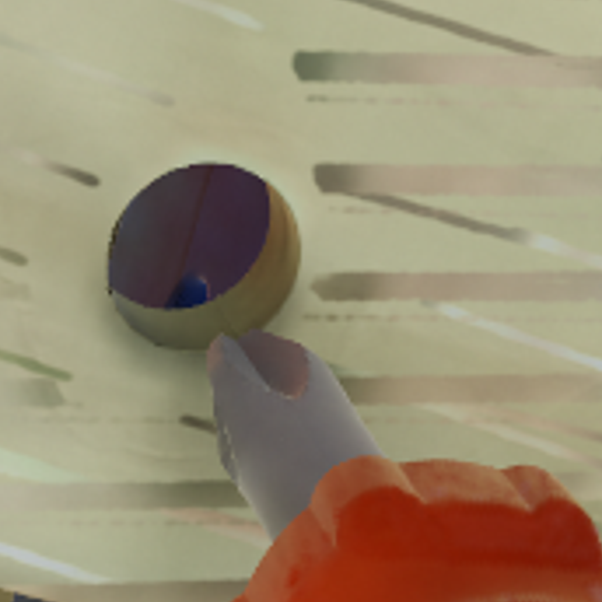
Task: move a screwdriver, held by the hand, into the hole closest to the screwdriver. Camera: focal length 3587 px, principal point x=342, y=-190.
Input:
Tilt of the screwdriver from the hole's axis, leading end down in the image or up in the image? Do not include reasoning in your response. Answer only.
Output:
down
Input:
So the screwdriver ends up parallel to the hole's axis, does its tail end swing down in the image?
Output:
yes
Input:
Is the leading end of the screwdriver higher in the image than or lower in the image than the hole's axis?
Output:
lower
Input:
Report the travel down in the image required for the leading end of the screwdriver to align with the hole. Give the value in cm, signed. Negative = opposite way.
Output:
-0.70
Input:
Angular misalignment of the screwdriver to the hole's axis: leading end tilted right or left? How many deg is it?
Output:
2° right
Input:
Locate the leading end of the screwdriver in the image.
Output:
x=238, y=358
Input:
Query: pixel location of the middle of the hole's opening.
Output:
x=204, y=258
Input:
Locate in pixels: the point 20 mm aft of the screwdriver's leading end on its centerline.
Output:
x=295, y=447
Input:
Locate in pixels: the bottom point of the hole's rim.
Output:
x=205, y=351
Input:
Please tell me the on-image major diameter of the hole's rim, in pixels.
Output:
198
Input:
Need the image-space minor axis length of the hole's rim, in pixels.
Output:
180
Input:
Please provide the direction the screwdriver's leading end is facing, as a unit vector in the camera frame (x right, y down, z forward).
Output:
[-0.22, -0.16, 0.96]
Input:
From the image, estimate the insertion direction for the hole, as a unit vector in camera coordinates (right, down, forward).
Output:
[-0.26, -0.23, 0.94]
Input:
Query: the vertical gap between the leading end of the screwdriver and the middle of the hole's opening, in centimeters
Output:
0.28
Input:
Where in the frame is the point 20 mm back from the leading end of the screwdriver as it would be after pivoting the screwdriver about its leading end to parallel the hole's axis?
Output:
x=306, y=465
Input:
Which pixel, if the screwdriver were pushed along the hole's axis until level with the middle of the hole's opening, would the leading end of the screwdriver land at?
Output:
x=229, y=344
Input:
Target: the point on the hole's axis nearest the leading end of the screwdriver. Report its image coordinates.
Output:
x=212, y=271
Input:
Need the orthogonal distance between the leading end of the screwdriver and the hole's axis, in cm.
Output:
0.72
